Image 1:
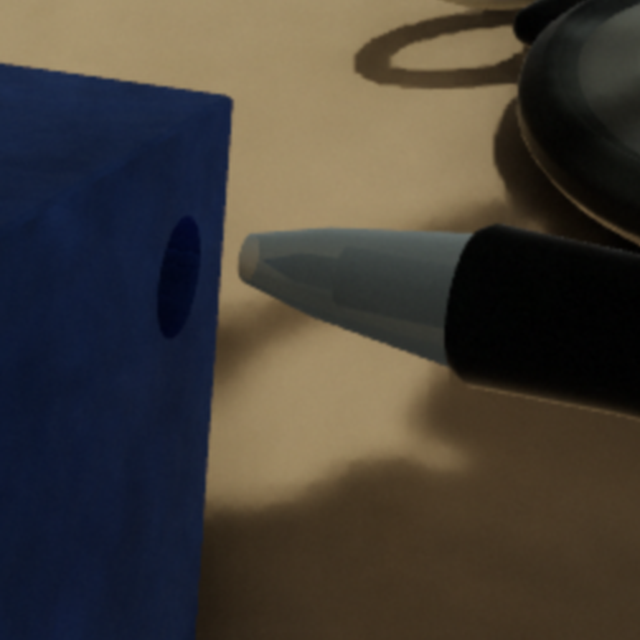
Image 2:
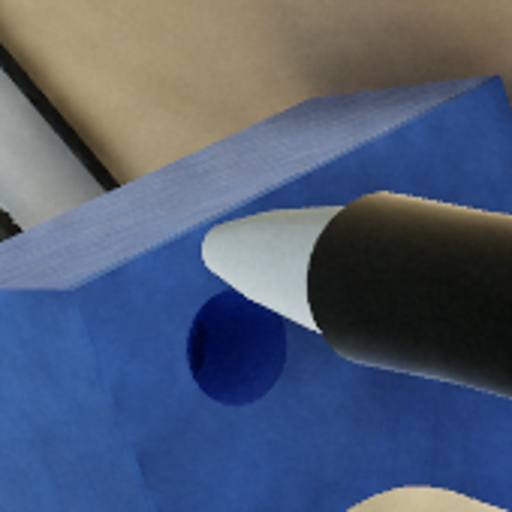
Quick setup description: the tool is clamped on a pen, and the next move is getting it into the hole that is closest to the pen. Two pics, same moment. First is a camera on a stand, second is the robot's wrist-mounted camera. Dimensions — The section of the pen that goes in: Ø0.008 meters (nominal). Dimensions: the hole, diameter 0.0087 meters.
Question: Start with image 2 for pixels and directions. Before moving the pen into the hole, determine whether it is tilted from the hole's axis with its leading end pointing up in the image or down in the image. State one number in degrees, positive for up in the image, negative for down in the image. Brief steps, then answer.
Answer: Leading end at (222, 248)
30 mm back along its center line: (500, 302)
If it were straight, that would be at (487, 241)
The difference has a component of 60.4 px down in the image
At about 16.54 px/mm, that's 60.4 / 16.54 = 3.7 mm
Its back end leans asin(3.7 / 30) = 7° that way, so its leading end points up in the image
So: 7
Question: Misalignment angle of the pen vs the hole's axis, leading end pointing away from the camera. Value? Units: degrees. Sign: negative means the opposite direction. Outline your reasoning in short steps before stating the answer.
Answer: If it were straight, the pen would be seen about 32° from end-on
It's seen about 35° from end-on
Its back end leans 35 - 32 = 3° farther from the camera, so its leading end points closer to the camera
So: -3
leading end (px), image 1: (248, 257)
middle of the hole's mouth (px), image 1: (179, 277)
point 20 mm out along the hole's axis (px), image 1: (461, 326)
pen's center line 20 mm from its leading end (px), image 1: (512, 310)
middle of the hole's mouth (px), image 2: (237, 347)
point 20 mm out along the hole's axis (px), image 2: (401, 354)
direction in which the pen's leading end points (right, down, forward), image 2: [-0.66, -0.07, 0.75]
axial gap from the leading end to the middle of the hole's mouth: 2.5 mm
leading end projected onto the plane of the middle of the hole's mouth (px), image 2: (204, 248)
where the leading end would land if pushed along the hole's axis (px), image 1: (215, 252)
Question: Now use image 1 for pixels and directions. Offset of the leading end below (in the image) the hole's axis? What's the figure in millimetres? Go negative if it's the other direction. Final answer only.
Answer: -2.2
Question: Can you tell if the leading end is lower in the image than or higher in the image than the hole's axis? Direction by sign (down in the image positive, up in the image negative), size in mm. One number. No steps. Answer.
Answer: -2.2
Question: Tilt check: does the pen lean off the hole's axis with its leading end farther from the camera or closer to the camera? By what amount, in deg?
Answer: farther, 7°
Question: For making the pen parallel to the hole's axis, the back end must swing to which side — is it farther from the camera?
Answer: yes
